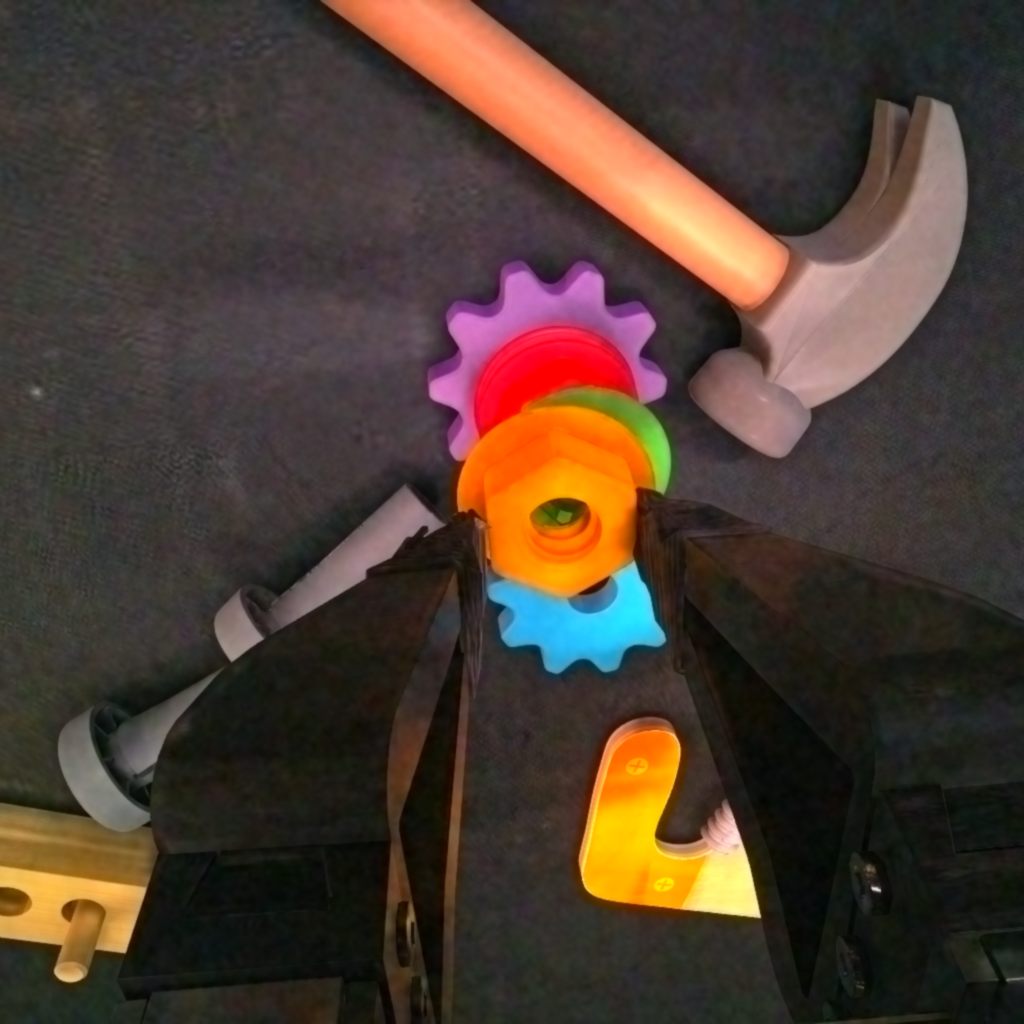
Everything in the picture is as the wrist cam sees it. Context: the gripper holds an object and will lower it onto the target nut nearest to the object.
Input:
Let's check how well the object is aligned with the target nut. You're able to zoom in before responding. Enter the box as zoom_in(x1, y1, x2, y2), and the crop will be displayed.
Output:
zoom_in(290, 250, 680, 640)
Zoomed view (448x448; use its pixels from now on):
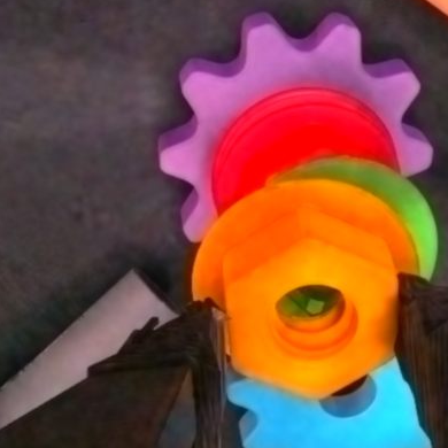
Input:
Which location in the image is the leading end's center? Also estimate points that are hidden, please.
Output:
[305, 280]
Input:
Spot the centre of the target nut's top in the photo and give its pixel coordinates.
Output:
[335, 259]
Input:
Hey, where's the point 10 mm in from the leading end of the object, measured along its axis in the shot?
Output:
[311, 315]
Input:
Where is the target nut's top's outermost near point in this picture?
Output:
[302, 167]
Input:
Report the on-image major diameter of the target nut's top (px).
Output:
213
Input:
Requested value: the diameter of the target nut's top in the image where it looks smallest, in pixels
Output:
185
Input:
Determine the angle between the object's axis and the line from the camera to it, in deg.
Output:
30
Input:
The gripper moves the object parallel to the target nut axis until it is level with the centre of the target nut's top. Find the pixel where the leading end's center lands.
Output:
[294, 248]
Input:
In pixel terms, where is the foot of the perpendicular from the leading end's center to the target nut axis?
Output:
[348, 292]
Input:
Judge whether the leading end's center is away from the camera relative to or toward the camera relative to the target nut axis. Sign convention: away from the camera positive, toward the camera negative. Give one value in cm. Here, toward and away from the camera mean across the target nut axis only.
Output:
-0.46
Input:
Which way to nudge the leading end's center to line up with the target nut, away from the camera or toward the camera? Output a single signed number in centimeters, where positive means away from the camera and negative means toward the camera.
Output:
0.46
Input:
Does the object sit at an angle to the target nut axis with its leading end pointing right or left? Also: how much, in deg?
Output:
4° right
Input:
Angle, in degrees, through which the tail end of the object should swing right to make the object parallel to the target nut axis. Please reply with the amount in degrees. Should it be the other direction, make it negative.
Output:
4
